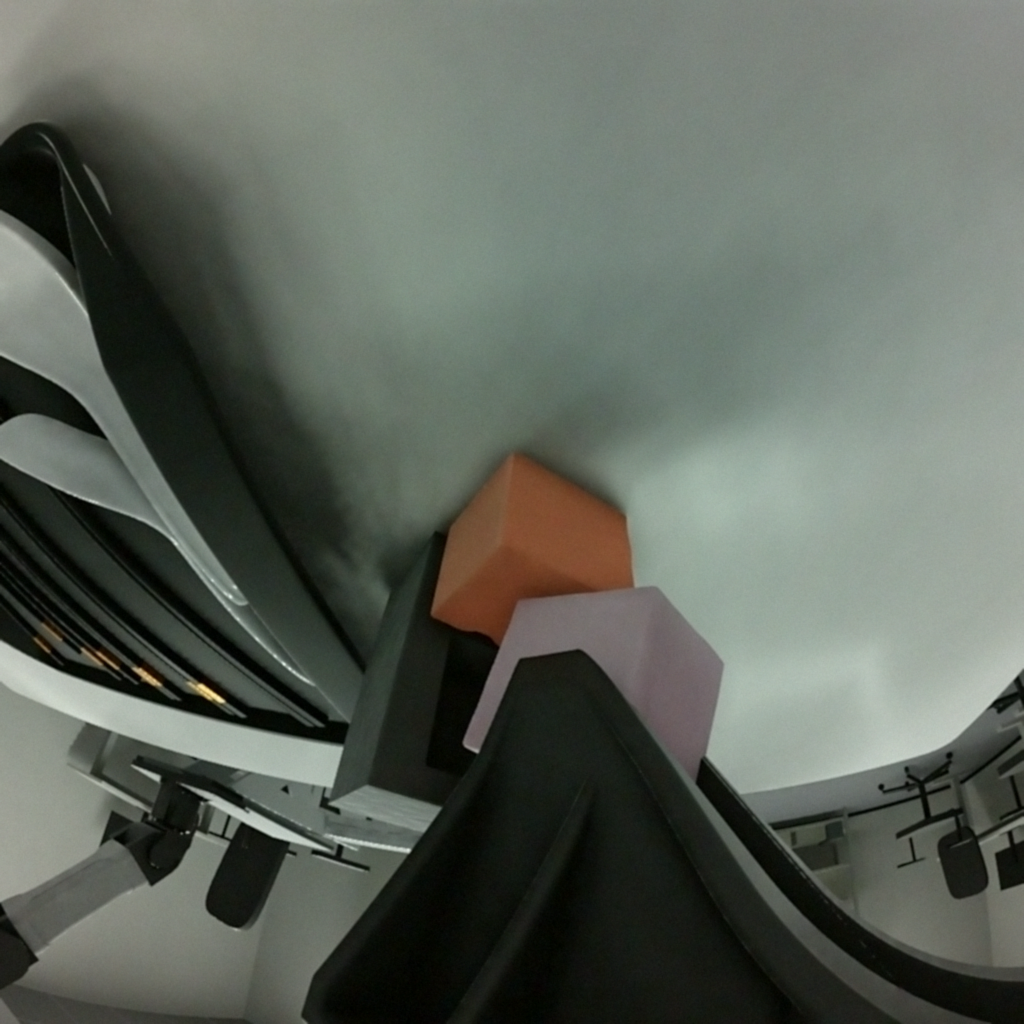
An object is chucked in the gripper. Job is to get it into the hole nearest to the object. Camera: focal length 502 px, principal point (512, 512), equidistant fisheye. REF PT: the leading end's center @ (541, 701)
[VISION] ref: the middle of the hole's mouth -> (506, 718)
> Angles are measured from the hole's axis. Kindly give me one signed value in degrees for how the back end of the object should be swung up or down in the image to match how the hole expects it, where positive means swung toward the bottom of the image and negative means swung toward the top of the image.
-26°
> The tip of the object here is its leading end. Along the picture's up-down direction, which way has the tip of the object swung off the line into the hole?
Upward
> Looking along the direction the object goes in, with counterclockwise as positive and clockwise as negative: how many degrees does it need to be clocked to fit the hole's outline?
3°
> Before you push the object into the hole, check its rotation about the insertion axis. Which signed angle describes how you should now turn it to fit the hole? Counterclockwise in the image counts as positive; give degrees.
+3°
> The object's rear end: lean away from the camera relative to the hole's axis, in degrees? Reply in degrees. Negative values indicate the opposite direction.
1
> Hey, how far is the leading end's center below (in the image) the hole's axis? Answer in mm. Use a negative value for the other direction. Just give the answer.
0.5
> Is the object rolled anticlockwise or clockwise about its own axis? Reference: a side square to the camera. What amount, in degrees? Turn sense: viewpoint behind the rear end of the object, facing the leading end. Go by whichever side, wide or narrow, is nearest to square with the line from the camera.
clockwise, 18 degrees
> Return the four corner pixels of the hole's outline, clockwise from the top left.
(451, 631), (570, 678), (564, 802), (424, 765)
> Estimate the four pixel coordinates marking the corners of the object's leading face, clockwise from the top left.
(516, 598), (602, 665), (563, 790), (459, 744)
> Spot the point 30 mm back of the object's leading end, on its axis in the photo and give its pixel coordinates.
(659, 709)
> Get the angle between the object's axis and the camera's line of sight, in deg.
48 degrees
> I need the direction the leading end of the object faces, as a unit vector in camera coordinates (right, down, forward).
[-0.69, 0.18, 0.70]
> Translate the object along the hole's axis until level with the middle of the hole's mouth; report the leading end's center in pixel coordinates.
(507, 720)
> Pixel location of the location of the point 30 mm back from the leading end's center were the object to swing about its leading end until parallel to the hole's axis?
(632, 645)
